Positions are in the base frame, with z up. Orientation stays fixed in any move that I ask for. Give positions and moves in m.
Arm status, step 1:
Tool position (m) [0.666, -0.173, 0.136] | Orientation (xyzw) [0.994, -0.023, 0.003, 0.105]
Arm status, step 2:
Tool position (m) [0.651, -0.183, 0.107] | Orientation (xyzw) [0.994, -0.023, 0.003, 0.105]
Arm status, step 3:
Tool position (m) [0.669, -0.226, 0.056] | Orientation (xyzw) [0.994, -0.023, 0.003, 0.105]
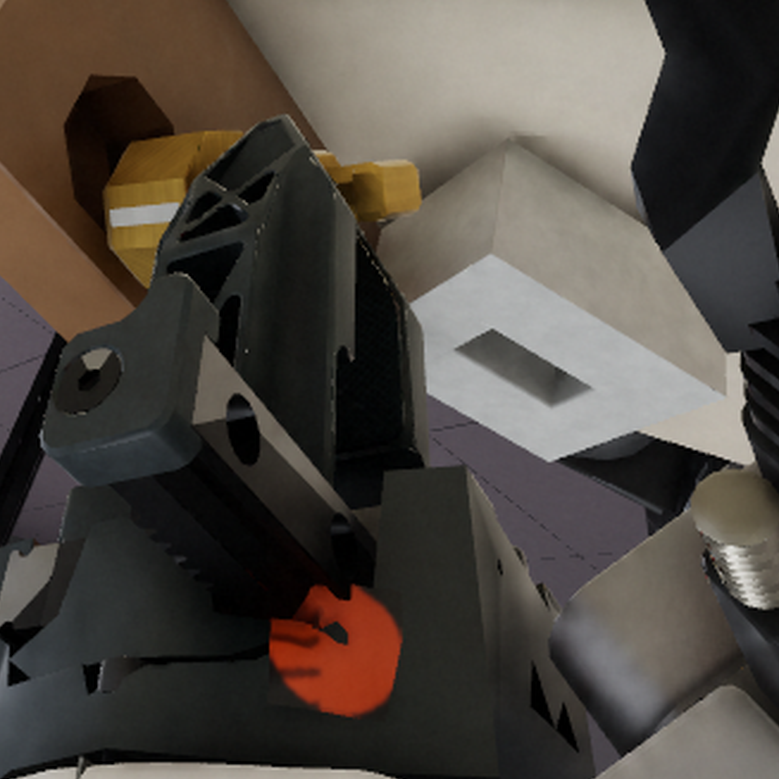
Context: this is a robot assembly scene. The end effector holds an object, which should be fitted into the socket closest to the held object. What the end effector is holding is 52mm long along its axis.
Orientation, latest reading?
[0.994, -0.023, 0.003, 0.105]

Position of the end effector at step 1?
[0.666, -0.173, 0.136]

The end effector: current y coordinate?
-0.226
